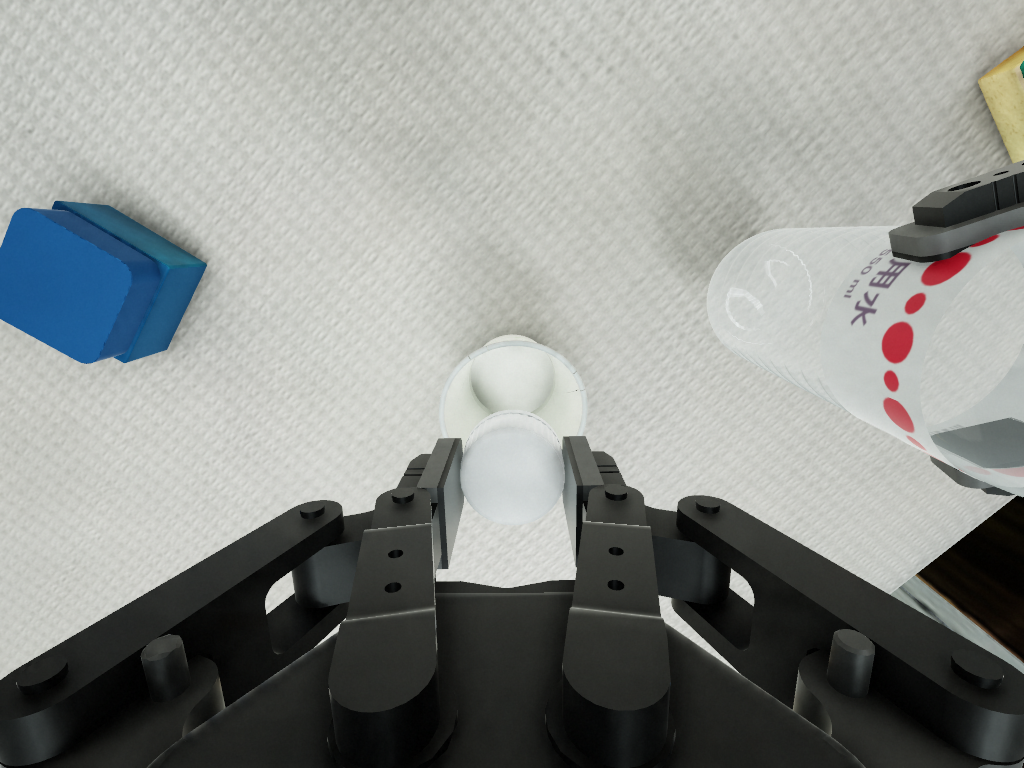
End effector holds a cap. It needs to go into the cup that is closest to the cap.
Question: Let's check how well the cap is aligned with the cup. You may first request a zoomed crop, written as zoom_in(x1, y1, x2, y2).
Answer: zoom_in(340, 240, 710, 610)
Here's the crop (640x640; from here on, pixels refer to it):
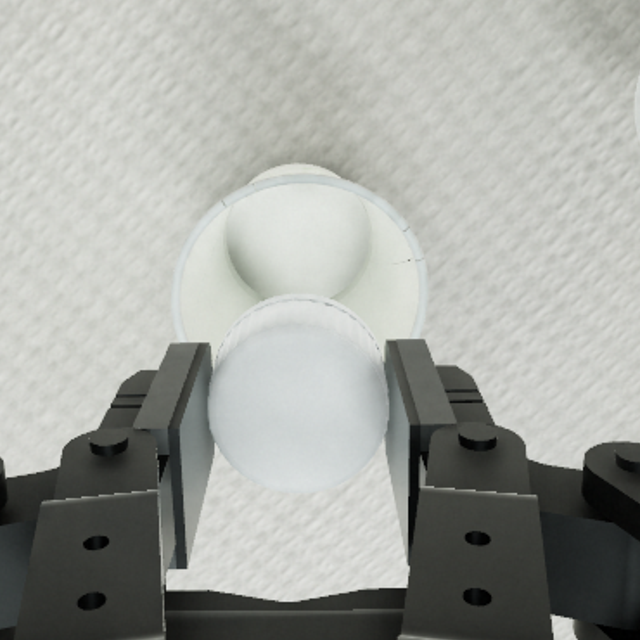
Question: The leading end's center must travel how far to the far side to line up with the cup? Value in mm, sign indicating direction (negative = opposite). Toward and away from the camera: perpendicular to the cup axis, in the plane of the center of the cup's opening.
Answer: 13.6
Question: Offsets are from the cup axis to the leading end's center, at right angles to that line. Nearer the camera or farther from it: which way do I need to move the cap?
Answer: Farther from it.
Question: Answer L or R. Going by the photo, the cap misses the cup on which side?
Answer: L
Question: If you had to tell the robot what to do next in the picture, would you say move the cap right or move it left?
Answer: I'd say move it right.
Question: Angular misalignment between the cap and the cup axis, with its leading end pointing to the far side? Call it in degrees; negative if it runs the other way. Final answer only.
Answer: 2
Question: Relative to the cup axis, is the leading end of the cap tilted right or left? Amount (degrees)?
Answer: Right, 1°
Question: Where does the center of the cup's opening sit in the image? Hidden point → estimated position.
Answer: (302, 304)
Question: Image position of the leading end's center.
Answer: (299, 374)
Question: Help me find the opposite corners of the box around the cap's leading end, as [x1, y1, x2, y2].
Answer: [215, 293, 383, 452]
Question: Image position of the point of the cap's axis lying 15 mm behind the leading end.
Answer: (298, 406)
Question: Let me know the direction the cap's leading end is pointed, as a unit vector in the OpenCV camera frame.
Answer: [0.02, -0.23, 0.97]
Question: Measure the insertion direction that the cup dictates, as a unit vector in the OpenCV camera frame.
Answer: [-0.01, -0.27, 0.96]
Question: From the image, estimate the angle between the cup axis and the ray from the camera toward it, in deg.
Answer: 19°
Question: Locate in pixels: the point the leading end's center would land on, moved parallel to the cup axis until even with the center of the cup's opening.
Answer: (296, 258)
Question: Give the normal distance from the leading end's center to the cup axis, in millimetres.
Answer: 13.7 mm
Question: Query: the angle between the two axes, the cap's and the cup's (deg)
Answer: 3°
